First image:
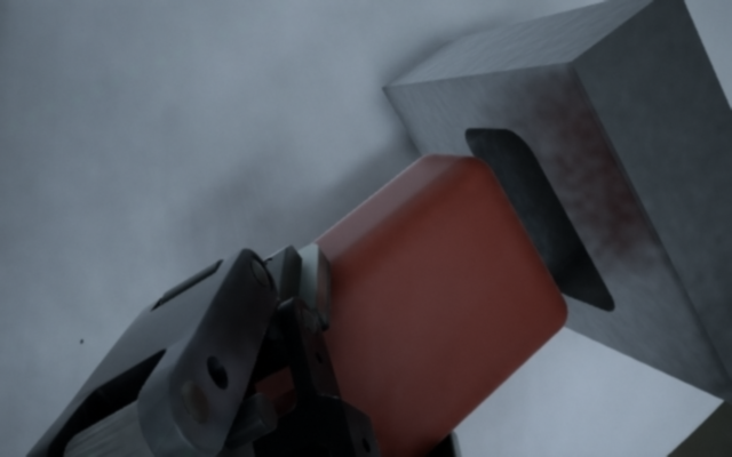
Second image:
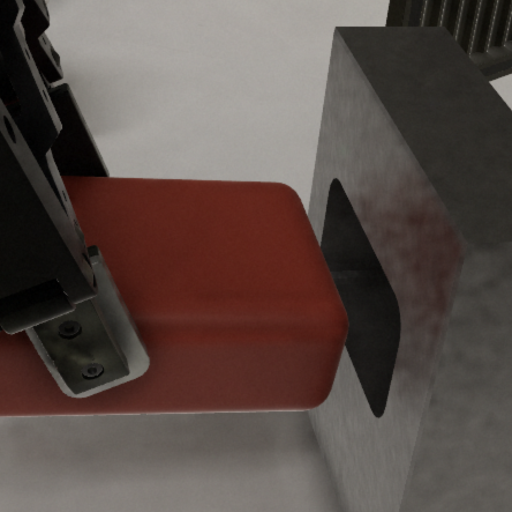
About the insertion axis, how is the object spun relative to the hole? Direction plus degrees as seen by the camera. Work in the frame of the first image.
CW 3°
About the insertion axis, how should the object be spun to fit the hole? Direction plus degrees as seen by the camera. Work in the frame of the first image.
CCW 3°
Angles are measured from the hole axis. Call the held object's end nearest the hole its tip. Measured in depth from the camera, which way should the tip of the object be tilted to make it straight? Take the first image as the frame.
Toward the camera
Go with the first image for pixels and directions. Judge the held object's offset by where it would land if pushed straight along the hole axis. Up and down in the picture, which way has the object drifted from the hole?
Up
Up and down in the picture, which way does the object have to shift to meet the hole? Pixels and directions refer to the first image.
Down
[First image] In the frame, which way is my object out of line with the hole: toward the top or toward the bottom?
top
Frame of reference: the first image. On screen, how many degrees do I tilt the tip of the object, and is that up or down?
2°, down
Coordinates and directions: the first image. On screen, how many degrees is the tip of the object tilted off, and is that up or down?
2°, up
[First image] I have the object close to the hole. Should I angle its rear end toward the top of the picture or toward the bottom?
Top
